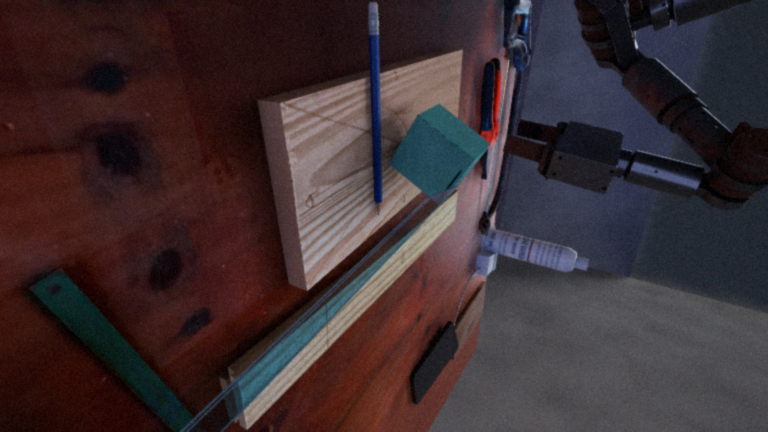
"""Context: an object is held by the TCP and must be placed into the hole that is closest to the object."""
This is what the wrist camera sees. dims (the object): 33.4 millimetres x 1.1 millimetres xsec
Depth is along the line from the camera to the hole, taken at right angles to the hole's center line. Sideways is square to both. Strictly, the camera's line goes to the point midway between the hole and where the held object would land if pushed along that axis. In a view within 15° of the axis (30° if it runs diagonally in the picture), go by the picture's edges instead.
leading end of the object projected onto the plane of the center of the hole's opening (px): [449, 185]
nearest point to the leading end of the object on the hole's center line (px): [444, 190]
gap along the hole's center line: 13.8 mm
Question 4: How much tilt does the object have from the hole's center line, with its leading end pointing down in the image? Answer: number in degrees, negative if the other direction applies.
0
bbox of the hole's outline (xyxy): [439, 169, 462, 198]
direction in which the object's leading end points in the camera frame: [0.50, -0.43, 0.75]
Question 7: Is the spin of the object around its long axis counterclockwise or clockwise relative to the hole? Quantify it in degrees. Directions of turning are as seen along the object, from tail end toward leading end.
26° clockwise
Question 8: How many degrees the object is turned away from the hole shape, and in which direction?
26° clockwise
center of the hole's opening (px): [450, 184]
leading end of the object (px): [442, 191]
